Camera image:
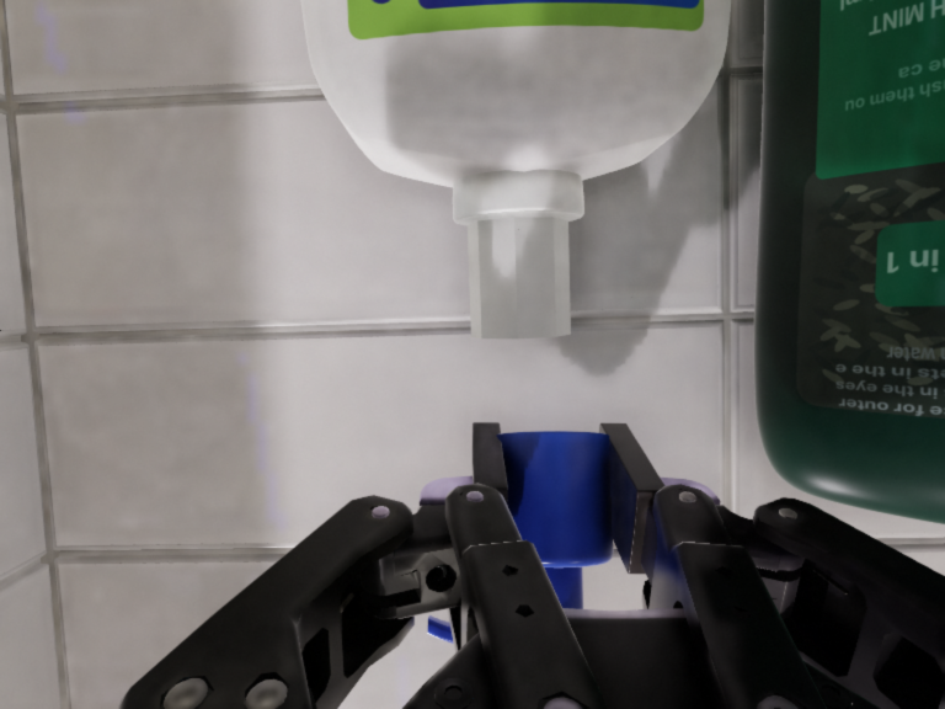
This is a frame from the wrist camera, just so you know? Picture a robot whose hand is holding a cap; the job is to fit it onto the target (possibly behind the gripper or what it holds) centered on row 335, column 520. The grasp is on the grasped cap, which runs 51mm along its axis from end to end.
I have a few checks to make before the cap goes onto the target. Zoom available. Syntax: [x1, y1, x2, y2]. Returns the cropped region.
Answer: [390, 300, 770, 680]
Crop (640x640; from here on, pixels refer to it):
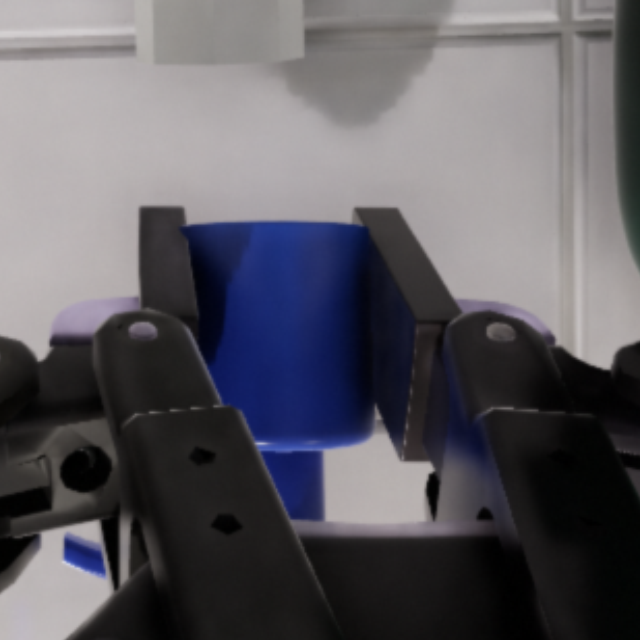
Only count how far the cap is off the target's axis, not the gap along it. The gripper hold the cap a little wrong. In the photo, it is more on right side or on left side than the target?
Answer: Right side
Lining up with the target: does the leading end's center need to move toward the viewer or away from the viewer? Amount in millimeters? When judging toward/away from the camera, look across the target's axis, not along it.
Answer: Unclear from this view: somewhere between 8 mm toward and 12 mm away. A closer look or another angle would help.
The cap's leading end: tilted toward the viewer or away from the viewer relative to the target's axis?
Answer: Away
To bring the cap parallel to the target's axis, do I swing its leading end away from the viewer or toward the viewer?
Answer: Toward
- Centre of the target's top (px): [219, 59]
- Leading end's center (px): [271, 228]
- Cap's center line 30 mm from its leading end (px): [275, 430]
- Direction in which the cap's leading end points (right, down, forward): [0.00, -0.98, 0.19]
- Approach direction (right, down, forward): [-0.03, -1.00, -0.09]
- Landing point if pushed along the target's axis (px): [267, 57]
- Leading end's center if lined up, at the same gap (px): [224, 232]
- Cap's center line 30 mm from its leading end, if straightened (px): [275, 416]
